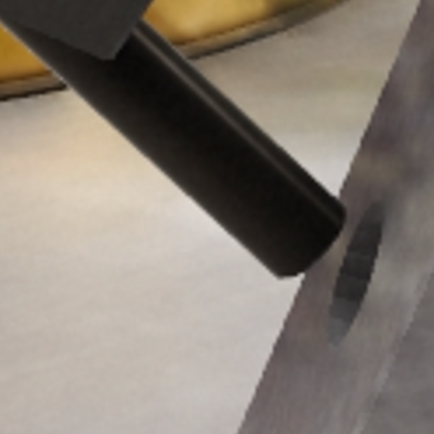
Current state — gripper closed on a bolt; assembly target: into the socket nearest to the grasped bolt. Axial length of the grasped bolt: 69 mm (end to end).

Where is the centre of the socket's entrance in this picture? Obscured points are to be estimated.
(355, 273)

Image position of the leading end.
(313, 244)

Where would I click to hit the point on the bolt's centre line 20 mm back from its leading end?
(148, 91)

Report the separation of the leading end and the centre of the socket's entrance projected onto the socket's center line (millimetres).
4 mm

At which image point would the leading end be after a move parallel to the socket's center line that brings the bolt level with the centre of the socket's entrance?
(352, 257)

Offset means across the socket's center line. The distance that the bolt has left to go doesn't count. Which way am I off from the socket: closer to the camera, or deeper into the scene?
Deeper into the scene.

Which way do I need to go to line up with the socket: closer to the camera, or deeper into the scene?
Closer to the camera.

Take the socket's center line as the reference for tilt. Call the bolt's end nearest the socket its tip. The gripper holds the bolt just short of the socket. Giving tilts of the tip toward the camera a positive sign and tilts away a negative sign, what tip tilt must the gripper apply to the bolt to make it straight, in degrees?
+11°

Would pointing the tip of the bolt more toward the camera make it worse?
No

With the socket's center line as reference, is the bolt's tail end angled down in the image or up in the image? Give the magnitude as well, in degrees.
Up, 23°

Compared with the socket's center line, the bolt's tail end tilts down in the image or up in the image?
Up

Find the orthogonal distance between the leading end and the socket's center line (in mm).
3 mm
